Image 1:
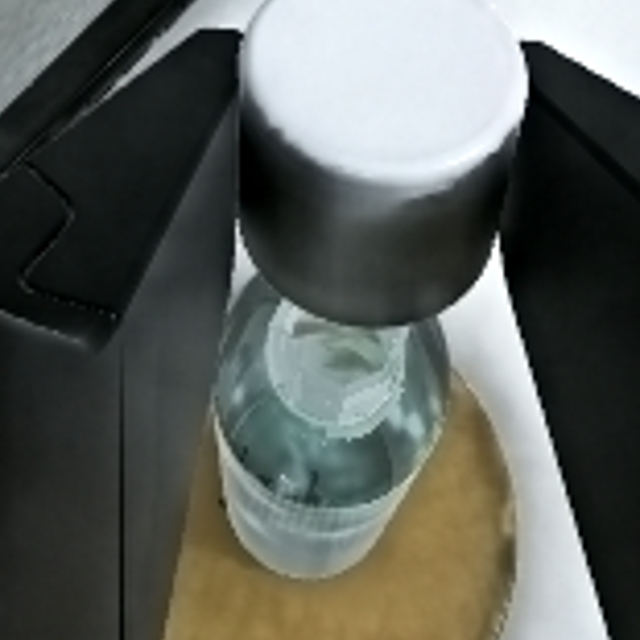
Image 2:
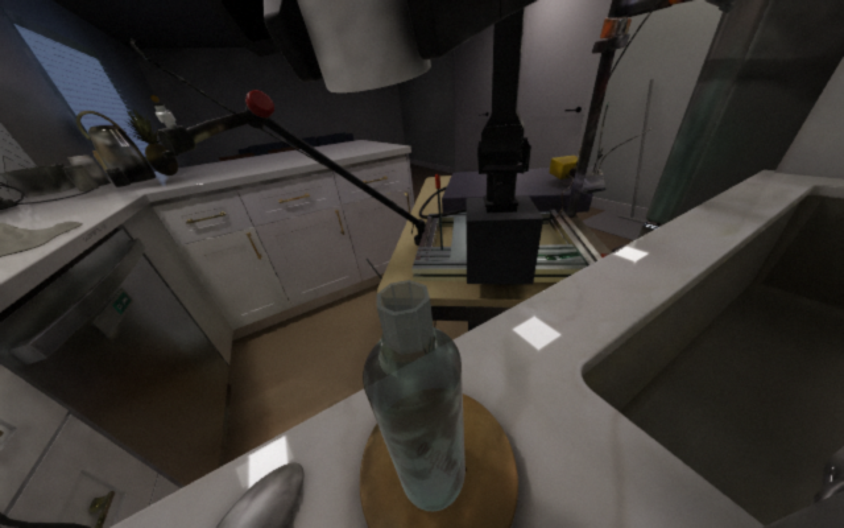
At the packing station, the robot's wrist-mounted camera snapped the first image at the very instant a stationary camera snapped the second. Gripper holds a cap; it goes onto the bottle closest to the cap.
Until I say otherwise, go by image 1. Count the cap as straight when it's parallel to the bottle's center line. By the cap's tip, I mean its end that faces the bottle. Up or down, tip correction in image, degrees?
Up 14°

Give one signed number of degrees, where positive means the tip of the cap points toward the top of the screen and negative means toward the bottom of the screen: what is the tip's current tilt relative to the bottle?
-14

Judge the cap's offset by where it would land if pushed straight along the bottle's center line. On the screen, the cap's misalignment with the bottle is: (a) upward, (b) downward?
(b) downward

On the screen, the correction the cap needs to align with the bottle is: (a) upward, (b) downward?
(a) upward

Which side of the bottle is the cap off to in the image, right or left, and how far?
Left, 1.6 mm

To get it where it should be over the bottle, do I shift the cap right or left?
right

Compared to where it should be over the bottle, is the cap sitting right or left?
left
